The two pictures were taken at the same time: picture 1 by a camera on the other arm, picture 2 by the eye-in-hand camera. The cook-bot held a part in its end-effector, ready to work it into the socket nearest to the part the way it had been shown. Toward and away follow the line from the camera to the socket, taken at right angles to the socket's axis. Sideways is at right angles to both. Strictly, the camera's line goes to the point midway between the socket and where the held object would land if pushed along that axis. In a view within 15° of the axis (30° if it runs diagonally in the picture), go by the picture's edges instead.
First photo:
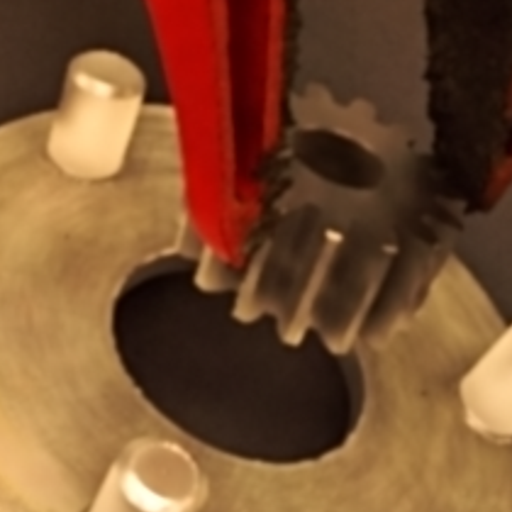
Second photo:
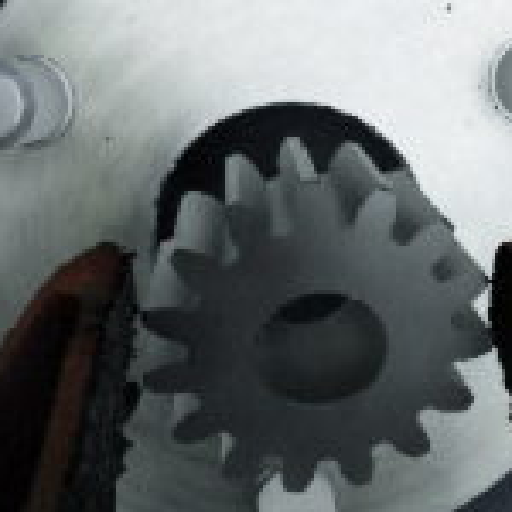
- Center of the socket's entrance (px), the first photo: (243, 349)
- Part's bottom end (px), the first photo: (297, 263)
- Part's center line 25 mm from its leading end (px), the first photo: (338, 157)
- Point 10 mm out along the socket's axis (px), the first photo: (260, 319)
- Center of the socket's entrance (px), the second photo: (290, 241)
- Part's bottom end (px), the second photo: (302, 276)
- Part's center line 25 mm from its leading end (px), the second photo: (321, 351)
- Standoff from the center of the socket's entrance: 27.9 mm
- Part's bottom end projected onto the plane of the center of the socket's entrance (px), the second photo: (289, 239)
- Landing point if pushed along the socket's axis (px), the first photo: (245, 351)
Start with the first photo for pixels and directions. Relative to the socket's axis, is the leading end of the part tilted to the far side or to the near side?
Near side
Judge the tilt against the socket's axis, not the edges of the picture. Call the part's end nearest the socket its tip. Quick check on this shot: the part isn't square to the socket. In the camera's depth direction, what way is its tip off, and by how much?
Toward the camera, 3°
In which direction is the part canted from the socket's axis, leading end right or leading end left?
Right
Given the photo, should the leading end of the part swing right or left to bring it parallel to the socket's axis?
Left
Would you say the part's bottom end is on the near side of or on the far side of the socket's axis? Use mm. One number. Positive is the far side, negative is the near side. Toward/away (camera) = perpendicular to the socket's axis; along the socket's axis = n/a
-0.2
